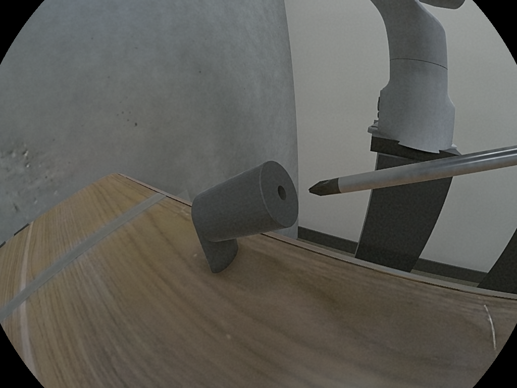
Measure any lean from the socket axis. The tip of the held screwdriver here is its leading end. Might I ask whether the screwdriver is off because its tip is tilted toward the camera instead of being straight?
No

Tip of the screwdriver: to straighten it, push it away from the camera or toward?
Toward

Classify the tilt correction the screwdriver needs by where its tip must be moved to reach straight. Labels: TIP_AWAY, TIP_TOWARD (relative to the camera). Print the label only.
TIP_TOWARD

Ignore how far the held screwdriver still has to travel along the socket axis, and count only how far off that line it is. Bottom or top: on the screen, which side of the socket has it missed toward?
bottom

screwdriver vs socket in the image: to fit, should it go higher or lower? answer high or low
high

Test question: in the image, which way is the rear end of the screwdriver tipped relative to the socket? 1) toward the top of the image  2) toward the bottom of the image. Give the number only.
2
